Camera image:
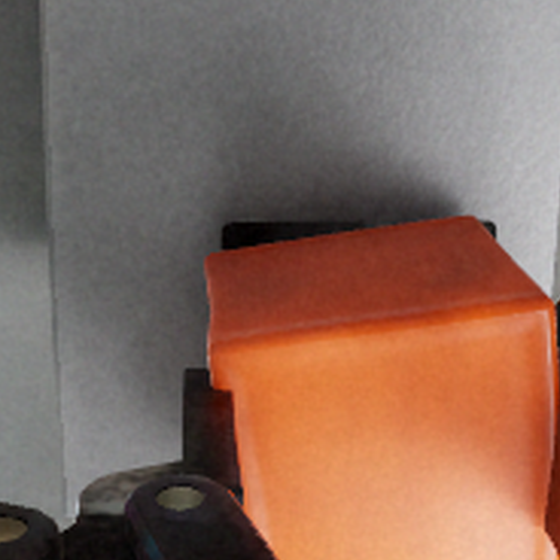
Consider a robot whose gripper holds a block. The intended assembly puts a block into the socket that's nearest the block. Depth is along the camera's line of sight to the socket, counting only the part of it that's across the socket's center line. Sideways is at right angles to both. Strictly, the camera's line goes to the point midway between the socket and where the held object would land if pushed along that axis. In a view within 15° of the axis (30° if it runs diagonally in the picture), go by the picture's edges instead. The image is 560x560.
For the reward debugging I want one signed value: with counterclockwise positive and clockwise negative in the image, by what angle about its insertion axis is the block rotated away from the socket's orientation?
8°
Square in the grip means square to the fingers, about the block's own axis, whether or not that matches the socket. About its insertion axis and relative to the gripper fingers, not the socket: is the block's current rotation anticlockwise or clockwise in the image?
anticlockwise
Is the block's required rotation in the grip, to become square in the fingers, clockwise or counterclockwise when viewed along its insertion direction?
Clockwise
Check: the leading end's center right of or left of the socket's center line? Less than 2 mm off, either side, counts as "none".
none
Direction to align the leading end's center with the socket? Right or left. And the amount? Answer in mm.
1 mm right
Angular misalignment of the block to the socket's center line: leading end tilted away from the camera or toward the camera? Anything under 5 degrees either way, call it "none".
none
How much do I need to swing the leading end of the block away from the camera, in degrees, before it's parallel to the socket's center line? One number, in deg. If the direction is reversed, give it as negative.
1
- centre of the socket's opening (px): (355, 350)
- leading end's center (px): (353, 356)
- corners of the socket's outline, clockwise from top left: (219, 220), (497, 220), (477, 467), (218, 471)
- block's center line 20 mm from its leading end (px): (370, 404)
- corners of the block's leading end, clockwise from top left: (200, 250), (476, 211), (491, 452), (237, 490)
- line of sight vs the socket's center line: 22 degrees
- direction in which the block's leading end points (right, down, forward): [-0.01, -0.35, 0.94]
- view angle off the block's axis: 24 degrees
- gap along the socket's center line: 2 mm
